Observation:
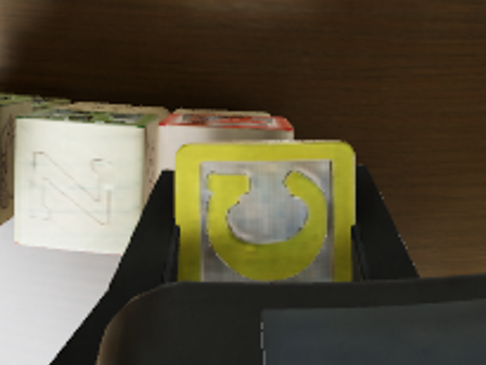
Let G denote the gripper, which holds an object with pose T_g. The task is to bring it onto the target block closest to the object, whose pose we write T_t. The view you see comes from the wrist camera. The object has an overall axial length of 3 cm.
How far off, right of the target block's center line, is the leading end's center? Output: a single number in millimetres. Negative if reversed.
7.6
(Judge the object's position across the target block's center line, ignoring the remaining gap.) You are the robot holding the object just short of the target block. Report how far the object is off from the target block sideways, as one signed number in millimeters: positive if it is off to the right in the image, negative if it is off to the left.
+7.6 mm
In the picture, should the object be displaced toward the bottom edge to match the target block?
No
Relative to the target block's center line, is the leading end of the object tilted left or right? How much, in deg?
1° left
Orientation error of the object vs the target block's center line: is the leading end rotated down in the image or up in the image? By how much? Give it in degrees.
6° down
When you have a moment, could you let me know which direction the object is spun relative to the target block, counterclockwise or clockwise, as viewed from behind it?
Counterclockwise
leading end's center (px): (259, 212)
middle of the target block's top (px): (223, 194)
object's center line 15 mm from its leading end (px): (262, 220)
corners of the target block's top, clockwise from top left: (159, 122), (292, 128), (286, 261), (154, 255)
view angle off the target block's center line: 11°
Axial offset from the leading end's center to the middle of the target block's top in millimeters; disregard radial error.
Hard to tell from nearly end-on: roughly 0 to 14 mm. A side view would help.
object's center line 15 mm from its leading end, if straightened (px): (261, 229)
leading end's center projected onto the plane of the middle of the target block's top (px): (258, 202)
